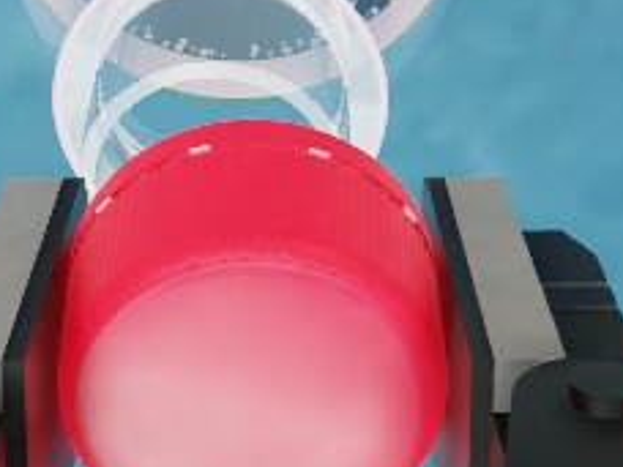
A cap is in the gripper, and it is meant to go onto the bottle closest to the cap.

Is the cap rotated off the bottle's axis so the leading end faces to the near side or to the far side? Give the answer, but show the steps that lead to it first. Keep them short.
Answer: If it were straight, the cap would be seen about 32° from end-on
It's seen about 36° from end-on
Its rear end leans 36 - 32 = 4° to the far side, so its leading end points to the near side
Final answer: Near side
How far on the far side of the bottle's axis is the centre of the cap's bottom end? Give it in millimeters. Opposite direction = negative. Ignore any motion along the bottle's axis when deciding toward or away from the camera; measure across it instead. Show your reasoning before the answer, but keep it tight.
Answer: Leading end at (252, 275), bottle at (214, 186)
Gap along the axis ≈ 11.2 mm
Pushed straight on, it lands at (254, 207)
Its miss has a component of 18.8 px to the far side
Scale that way ≈ 9.82 px/mm
Offset = 18.8 / 9.82 = 1.9 mm
Final answer: 1.9
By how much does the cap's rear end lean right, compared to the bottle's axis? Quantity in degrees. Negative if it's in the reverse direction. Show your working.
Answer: Leading end at (252, 275)
10 mm back along its center line: (252, 351)
If it were straight, that would be at (250, 343)
The difference has a component of 3.2 px right
At about 12.67 px/mm, that's 3.2 / 12.67 = 0.3 mm
Its rear end leans asin(0.3 / 10) = 2° that way, so its leading end points left
Final answer: 2
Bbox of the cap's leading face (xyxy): [70, 118, 432, 419]
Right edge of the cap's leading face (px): (433, 282)
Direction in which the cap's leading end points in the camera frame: [-0.01, -0.40, 0.92]
